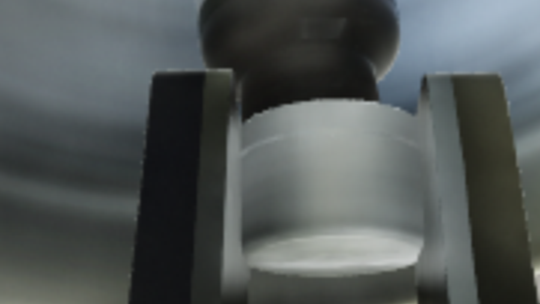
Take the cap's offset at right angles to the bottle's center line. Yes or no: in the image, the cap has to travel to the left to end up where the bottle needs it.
Yes

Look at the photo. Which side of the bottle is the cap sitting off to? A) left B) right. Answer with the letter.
B

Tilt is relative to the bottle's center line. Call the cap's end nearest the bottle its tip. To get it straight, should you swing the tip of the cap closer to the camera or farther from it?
farther

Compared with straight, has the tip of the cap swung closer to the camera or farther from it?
closer

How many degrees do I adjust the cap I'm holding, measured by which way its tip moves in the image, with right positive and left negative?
-6.7°

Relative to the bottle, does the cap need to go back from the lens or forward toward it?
Back from the lens, 1.7 mm.

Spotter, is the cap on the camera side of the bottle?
Yes

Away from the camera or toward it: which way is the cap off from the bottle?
toward
